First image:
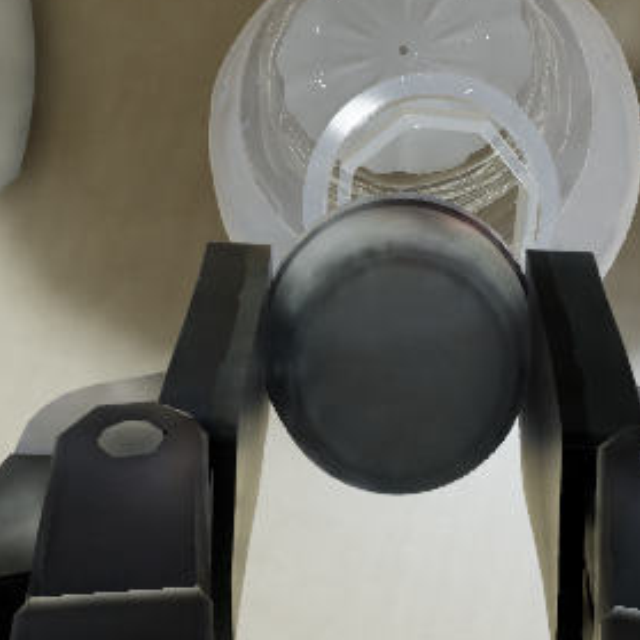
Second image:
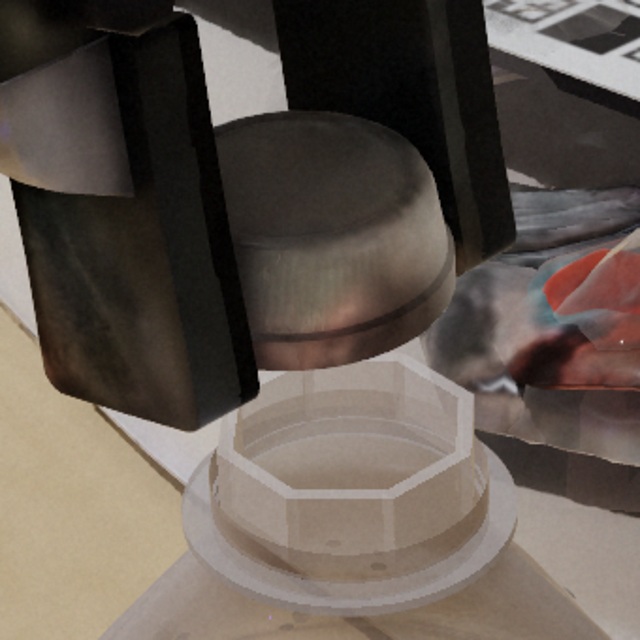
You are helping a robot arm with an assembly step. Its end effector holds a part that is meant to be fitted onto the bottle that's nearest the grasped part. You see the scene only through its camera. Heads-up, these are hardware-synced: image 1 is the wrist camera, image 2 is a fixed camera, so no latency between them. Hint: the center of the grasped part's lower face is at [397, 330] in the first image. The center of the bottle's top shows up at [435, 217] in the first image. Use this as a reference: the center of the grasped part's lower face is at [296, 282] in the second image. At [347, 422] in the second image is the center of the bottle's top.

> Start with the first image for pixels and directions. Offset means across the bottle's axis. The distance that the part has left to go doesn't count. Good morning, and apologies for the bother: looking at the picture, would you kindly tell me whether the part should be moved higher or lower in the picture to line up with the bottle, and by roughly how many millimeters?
Higher, by 10.1 mm
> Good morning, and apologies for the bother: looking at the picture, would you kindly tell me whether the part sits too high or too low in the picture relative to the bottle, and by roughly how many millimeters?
Too low, by 10.1 mm
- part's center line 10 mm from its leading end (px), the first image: [400, 363]
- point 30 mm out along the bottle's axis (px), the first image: [452, 291]
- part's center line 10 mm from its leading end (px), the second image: [291, 188]
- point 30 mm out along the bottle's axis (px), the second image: [337, 137]
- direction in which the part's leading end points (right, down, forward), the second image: [0.06, 0.87, 0.50]
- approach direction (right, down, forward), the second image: [0.04, 0.86, 0.51]
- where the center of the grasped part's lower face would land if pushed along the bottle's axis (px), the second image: [299, 360]
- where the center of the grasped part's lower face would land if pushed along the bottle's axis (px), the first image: [395, 306]
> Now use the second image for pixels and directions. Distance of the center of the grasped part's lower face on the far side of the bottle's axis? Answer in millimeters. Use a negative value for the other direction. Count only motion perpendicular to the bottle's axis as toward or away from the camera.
+10.3
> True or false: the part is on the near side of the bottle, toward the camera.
False
